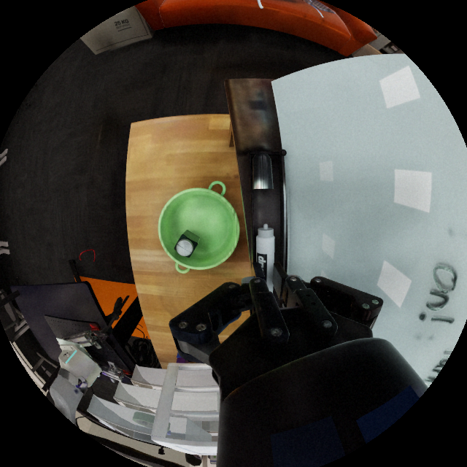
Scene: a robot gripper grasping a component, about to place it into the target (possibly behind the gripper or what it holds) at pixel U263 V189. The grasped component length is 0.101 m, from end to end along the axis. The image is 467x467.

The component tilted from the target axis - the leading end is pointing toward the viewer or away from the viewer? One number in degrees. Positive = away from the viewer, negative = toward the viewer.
0
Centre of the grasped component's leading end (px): (265, 223)
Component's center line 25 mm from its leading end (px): (265, 249)
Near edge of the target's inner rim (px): (263, 188)
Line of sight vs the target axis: 87 deg
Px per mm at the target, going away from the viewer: 0.1
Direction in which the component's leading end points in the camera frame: [-0.05, -0.98, -0.21]
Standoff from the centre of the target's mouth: 3.20 cm
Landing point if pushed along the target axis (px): (264, 189)
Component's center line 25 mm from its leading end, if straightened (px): (265, 249)
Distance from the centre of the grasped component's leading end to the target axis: 0.16 cm
